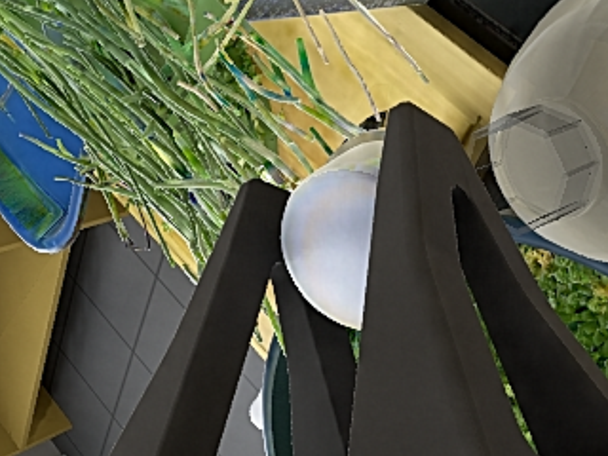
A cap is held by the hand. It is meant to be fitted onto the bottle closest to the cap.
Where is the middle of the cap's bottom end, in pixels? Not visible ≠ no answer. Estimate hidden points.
(399, 215)

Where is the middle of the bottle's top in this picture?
(512, 176)

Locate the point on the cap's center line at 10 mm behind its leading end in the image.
(376, 235)

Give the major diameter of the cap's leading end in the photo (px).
181 px

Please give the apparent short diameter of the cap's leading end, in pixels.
154 px

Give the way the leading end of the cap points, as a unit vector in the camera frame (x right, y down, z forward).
[0.40, -0.34, 0.85]

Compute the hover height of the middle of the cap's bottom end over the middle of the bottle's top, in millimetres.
34 mm

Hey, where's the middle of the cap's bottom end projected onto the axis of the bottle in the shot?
(414, 216)

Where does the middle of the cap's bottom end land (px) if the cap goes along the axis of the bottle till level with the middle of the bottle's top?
(498, 176)

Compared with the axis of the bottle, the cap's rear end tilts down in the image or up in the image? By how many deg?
down, 10°

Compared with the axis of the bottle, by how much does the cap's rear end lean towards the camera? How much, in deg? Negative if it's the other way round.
12

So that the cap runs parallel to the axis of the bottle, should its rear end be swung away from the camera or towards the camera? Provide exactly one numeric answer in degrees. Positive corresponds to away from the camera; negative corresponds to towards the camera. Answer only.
12

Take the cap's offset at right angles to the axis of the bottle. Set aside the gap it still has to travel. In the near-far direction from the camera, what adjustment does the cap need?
Move it nearer the camera.

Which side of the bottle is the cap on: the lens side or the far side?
the far side

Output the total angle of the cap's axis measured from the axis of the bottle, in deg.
16°
